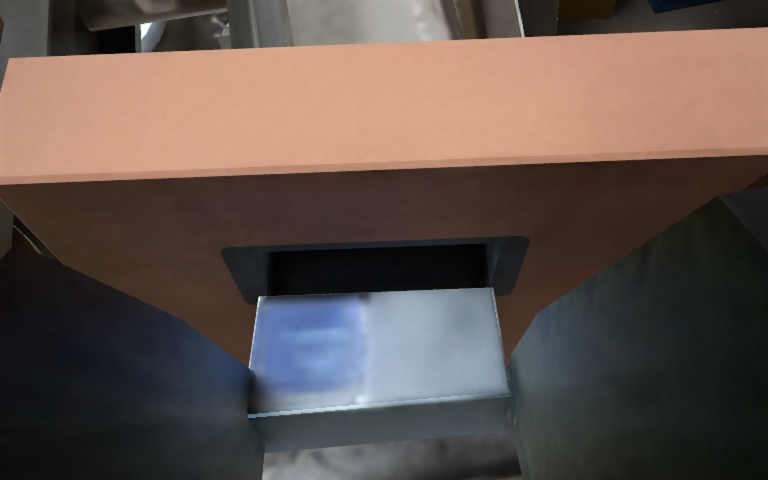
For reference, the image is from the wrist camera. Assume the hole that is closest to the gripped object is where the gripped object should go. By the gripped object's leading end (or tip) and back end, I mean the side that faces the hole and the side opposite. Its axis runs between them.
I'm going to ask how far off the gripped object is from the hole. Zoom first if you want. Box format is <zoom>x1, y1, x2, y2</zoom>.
<zoom>190, 10, 660, 480</zoom>
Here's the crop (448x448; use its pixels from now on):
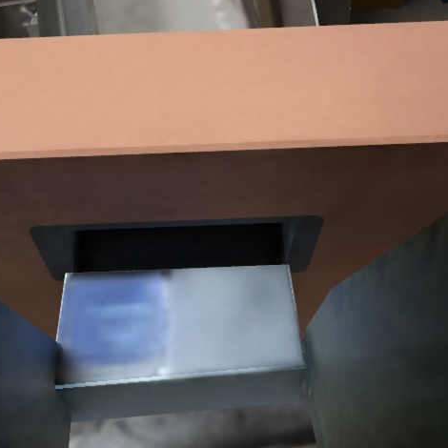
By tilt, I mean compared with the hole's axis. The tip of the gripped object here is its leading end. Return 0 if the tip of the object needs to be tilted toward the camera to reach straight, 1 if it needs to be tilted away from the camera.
0
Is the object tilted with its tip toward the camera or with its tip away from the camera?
It's tilted 7° with its tip away from the camera.
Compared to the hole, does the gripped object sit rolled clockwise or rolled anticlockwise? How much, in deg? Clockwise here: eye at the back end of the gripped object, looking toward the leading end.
1 deg anticlockwise
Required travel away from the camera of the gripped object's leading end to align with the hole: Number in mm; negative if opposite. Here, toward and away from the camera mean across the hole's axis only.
-0.1
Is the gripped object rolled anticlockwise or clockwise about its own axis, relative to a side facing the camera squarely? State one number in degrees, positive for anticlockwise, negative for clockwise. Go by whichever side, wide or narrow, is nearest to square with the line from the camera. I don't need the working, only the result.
+2
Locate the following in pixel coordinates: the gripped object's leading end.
(178, 291)
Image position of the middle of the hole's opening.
(178, 251)
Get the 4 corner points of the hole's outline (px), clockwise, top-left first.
(55, 231), (297, 221), (284, 269), (75, 277)
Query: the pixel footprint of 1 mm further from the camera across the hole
3.0
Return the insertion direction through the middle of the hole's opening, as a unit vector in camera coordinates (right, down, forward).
[-0.03, -0.89, 0.45]
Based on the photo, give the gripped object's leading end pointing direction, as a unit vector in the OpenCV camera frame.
[-0.02, -0.83, 0.55]
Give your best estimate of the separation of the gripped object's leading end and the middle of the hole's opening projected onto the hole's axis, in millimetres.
5.8
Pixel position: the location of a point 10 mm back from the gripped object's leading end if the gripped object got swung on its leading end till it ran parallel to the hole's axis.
(181, 364)
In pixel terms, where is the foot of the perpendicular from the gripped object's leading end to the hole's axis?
(179, 290)
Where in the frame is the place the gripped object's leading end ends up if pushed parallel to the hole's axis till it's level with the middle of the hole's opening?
(177, 251)
